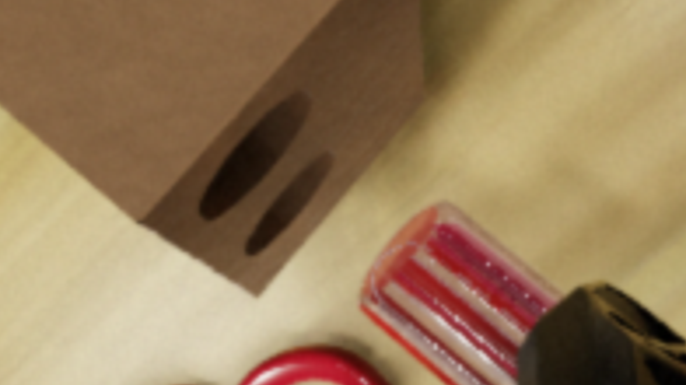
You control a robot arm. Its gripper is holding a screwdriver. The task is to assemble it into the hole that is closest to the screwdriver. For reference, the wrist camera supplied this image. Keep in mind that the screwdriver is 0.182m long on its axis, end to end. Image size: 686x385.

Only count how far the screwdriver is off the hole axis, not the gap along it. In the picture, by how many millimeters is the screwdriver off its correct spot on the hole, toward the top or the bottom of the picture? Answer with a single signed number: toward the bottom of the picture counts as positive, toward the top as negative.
-2 mm

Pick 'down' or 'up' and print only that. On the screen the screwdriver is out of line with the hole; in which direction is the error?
up

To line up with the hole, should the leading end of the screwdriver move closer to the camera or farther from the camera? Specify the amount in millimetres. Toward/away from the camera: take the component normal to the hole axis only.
Can't tell exactly from this view: probably between 6 mm closer and 4 mm farther. A closer look or another angle would help.

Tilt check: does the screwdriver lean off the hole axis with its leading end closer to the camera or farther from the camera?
farther

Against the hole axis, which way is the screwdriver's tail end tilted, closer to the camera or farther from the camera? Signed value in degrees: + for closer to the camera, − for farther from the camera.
+7.2

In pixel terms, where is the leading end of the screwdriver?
(397, 248)

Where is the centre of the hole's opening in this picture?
(258, 154)

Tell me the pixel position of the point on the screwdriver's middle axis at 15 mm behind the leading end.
(471, 309)

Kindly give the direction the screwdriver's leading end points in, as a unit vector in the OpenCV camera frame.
[-0.77, -0.56, 0.30]

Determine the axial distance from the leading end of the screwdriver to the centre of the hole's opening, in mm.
27

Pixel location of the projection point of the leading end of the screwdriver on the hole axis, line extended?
(387, 261)

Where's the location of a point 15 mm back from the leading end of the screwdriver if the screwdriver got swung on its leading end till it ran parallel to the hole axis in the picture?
(472, 310)

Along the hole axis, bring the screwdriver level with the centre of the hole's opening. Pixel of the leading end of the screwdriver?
(266, 140)
